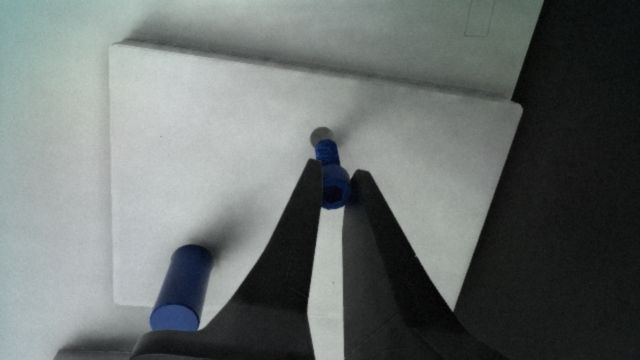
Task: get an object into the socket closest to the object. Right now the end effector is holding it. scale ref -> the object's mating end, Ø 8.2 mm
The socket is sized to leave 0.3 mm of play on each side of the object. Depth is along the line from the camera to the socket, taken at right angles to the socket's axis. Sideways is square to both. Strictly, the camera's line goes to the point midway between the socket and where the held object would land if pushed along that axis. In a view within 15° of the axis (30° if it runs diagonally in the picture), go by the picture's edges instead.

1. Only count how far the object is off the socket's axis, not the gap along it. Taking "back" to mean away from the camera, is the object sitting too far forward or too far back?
too far back
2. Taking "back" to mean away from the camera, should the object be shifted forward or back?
forward
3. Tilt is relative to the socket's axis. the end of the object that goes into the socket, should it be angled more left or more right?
left
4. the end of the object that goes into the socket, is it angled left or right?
right
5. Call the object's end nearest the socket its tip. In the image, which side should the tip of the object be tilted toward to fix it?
Left
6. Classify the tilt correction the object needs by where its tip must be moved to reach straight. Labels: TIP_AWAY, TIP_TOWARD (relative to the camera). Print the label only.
TIP_AWAY
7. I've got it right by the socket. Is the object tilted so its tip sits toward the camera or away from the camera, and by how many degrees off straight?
Tip toward the camera, 10°
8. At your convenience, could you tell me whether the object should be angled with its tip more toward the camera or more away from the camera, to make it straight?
Away
